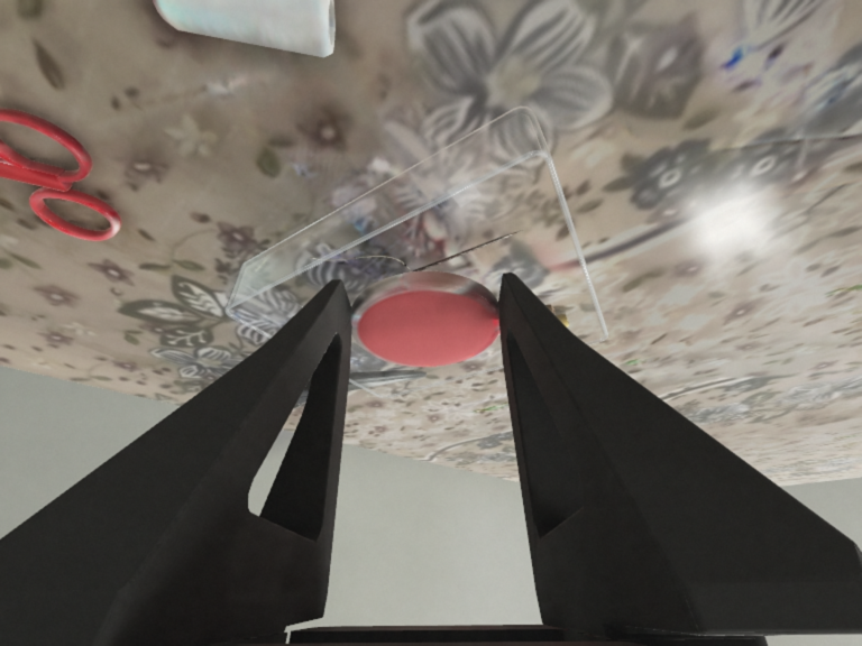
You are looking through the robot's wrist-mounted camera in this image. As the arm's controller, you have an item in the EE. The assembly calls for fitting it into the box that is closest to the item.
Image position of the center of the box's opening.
[429, 326]
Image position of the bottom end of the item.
[425, 319]
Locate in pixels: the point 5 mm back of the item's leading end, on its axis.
[426, 332]
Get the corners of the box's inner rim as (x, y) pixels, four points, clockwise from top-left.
[223, 311], [544, 149], [607, 338], [383, 398]
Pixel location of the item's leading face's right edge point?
[499, 317]
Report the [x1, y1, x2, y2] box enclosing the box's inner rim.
[223, 149, 607, 398]
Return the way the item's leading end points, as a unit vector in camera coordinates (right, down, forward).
[-0.03, -0.83, 0.56]
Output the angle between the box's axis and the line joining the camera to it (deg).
56°
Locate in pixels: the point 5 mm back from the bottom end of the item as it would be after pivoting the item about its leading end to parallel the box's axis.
[426, 332]
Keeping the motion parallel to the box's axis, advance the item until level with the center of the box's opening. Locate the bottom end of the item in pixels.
[425, 313]
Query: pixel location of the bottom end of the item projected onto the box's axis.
[429, 331]
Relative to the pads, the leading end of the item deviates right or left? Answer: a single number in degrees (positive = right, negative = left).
-1
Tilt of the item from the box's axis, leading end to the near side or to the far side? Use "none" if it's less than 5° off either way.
none
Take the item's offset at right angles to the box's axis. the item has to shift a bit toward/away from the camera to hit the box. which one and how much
away, 7.2 mm
